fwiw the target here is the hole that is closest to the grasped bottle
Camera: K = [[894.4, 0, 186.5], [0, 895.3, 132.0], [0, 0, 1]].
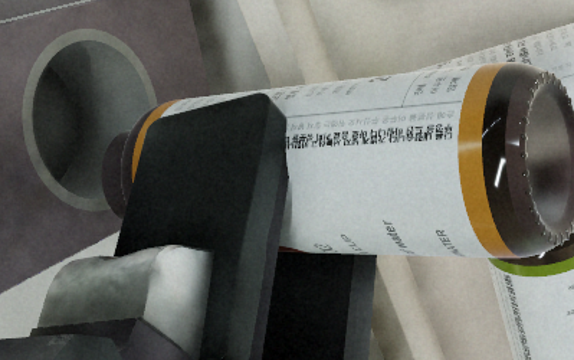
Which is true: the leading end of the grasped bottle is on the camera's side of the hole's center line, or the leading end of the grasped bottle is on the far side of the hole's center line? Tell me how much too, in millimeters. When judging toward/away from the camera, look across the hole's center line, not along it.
0.5 mm to the camera's side
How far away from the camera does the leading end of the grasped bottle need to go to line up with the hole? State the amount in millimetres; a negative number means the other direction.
0.5
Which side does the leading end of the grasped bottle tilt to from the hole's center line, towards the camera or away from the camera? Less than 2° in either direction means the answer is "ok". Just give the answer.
ok
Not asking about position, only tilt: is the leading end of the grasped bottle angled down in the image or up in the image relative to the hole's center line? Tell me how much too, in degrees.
0.7° down
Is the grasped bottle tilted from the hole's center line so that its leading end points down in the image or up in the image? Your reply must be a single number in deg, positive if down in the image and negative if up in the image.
0.7
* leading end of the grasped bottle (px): (135, 176)
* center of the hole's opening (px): (95, 119)
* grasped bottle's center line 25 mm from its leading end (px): (253, 171)
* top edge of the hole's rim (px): (91, 40)
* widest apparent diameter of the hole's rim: 159 px
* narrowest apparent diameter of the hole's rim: 118 px
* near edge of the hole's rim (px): (32, 121)
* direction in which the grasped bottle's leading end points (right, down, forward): [-0.75, 0.06, 0.65]
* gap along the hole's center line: 9.7 mm
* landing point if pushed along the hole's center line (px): (97, 177)
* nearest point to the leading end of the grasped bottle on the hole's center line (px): (133, 116)
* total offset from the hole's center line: 10.3 mm
